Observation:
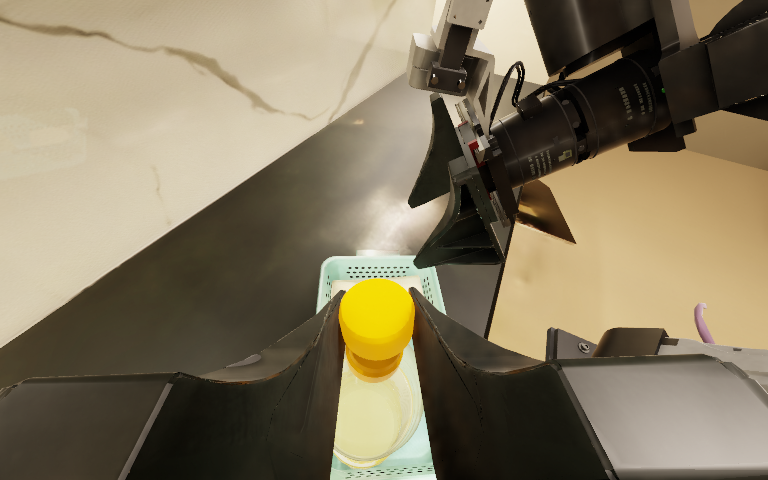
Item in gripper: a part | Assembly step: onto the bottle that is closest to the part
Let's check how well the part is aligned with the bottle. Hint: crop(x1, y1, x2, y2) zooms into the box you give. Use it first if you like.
crop(300, 290, 420, 410)
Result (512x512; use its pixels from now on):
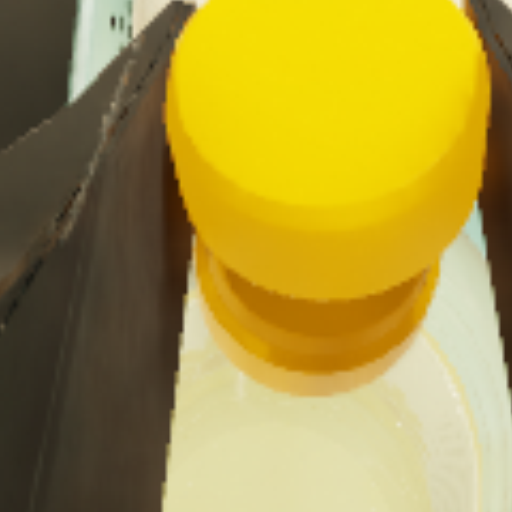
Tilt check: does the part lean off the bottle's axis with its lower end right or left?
right
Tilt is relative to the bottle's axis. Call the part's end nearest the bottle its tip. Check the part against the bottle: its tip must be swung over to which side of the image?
Left
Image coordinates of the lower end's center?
(331, 152)
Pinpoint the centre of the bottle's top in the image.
(322, 218)
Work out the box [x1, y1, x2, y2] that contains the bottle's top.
[209, 113, 434, 338]
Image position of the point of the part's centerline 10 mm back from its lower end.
(327, 99)
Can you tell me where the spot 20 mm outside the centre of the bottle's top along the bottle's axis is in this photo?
(333, 146)
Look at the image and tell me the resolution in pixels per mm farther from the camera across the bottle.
8.2
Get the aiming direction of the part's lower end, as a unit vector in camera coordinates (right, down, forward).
[0.02, 0.75, 0.66]
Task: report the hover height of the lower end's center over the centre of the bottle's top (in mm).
19
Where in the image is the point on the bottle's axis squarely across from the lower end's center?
(332, 150)
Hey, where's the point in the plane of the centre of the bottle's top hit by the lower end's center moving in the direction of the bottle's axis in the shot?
(321, 220)
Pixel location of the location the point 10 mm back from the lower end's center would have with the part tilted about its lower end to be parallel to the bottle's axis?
(337, 110)
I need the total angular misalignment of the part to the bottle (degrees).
9
